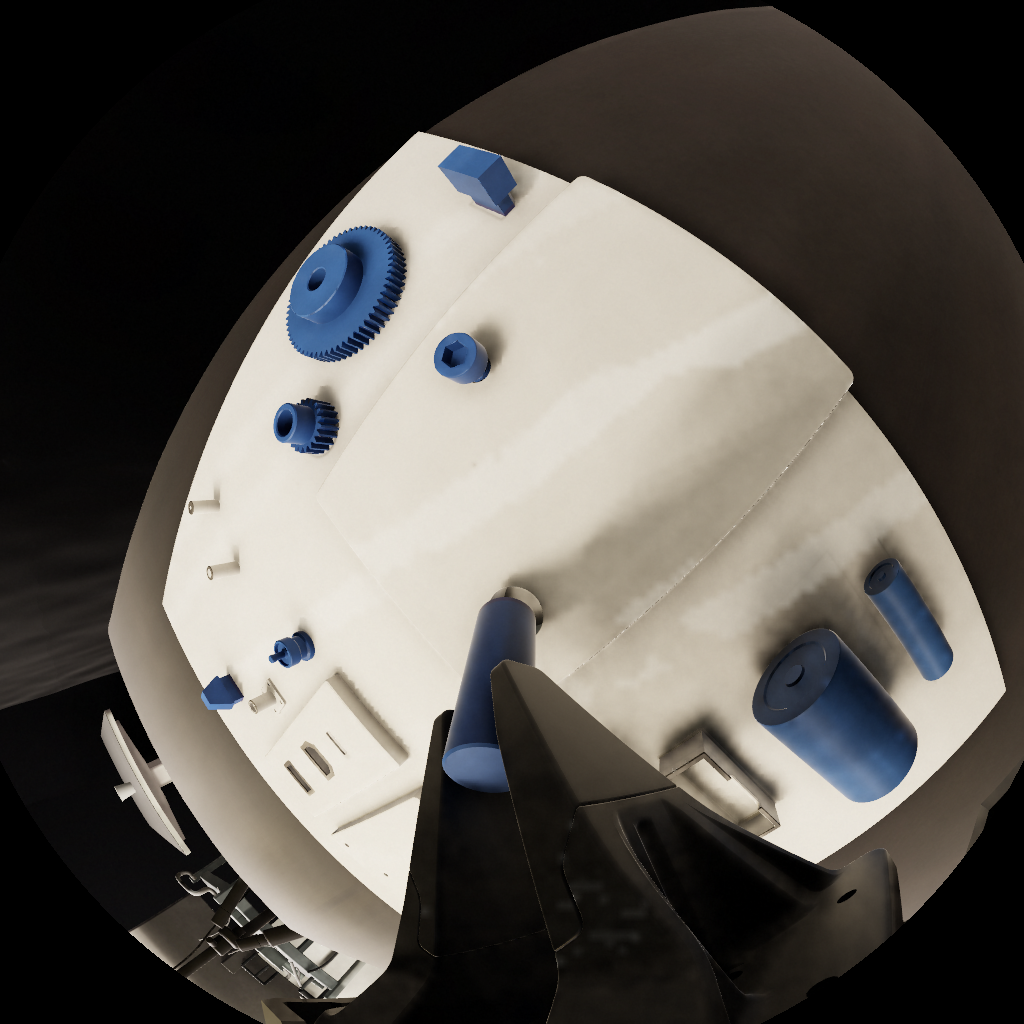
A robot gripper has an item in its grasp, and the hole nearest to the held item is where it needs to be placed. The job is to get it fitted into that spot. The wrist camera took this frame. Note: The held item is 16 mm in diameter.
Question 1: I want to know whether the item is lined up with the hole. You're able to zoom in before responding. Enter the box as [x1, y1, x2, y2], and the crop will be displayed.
[320, 540, 610, 830]
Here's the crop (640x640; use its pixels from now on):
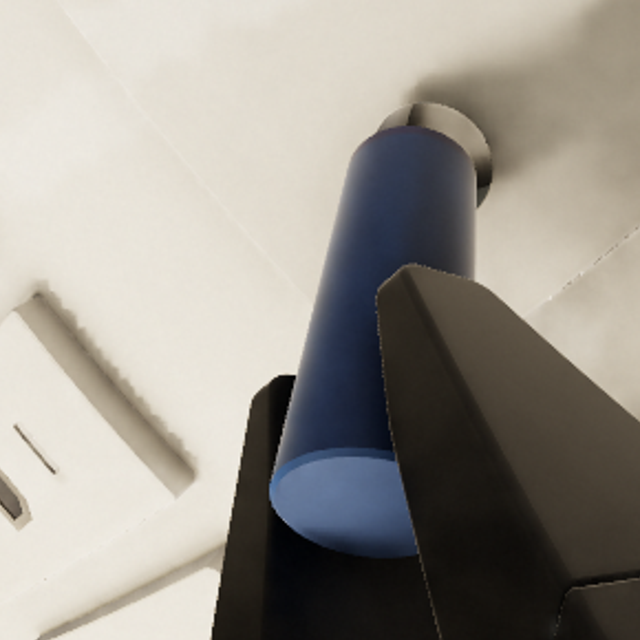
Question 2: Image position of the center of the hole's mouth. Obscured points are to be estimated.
(429, 164)
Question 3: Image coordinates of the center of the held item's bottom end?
(411, 179)
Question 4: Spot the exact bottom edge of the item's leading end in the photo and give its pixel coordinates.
(412, 230)
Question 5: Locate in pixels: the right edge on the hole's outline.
(492, 171)
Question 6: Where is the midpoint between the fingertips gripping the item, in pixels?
(363, 347)
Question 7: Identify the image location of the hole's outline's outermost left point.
(370, 158)
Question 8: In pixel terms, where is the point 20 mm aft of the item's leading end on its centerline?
(398, 283)
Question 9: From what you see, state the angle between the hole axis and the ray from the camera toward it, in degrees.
26
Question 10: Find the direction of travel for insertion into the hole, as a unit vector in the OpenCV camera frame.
[0.33, -0.06, 0.94]
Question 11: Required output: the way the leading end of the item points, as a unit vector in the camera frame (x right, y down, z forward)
[0.06, -0.31, 0.95]
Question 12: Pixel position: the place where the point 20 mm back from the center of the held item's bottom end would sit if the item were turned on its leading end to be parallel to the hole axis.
(344, 239)
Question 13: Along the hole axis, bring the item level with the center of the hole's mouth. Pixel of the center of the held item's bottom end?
(430, 162)
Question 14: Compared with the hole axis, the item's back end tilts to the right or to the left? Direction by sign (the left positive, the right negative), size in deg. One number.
-15
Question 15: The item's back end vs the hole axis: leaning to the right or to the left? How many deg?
15° right
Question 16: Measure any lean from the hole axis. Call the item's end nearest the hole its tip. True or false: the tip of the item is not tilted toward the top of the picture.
False
